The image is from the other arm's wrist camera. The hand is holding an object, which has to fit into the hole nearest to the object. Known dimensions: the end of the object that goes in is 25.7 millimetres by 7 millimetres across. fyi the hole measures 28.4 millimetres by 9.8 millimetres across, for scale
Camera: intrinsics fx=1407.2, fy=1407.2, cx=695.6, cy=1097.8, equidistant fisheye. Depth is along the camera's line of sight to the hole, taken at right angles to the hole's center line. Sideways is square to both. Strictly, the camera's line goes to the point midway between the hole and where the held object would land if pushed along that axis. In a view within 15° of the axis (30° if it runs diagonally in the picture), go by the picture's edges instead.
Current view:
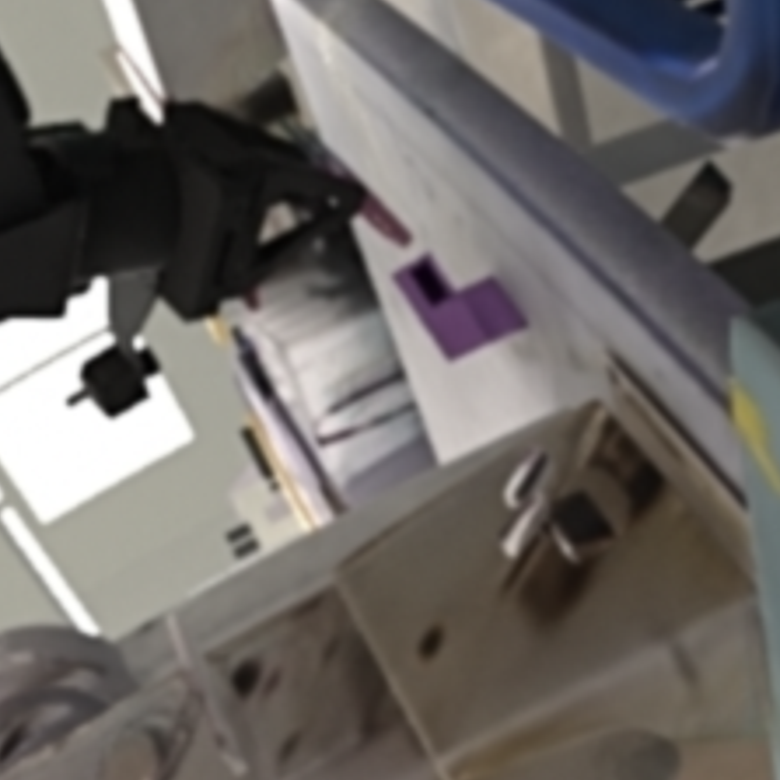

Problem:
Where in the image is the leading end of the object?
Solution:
(400, 239)
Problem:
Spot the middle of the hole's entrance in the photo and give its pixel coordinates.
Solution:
(429, 283)
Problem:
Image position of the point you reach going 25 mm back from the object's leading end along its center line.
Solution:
(375, 213)
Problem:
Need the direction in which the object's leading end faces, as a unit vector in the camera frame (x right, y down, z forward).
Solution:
[0.30, 0.00, 0.95]
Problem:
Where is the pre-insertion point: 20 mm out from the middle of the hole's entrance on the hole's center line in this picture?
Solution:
(414, 259)
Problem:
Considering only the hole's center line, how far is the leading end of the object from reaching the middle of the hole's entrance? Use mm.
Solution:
Unclear from this far: about 21 to 96 mm. A closer look would help.
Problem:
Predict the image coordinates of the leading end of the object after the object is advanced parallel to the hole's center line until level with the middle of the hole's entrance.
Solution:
(427, 280)
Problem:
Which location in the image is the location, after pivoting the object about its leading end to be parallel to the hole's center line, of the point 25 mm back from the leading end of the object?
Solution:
(380, 208)
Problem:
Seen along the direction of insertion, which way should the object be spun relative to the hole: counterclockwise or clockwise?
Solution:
It should be spun clockwise.
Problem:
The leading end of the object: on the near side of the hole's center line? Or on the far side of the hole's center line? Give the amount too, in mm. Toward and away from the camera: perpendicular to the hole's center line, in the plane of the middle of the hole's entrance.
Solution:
Can't tell exactly from this view: probably between 0.0 mm and 12.0 mm to the far side. I'd look again from closer, or from another side.
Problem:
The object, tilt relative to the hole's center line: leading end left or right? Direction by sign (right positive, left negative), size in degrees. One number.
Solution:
7.3
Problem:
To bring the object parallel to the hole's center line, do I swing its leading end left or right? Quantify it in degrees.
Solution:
left, 7.3°
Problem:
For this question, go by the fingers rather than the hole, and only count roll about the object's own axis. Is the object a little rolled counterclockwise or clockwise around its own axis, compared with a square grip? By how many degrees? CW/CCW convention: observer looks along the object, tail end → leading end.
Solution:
counterclockwise, 6.7°
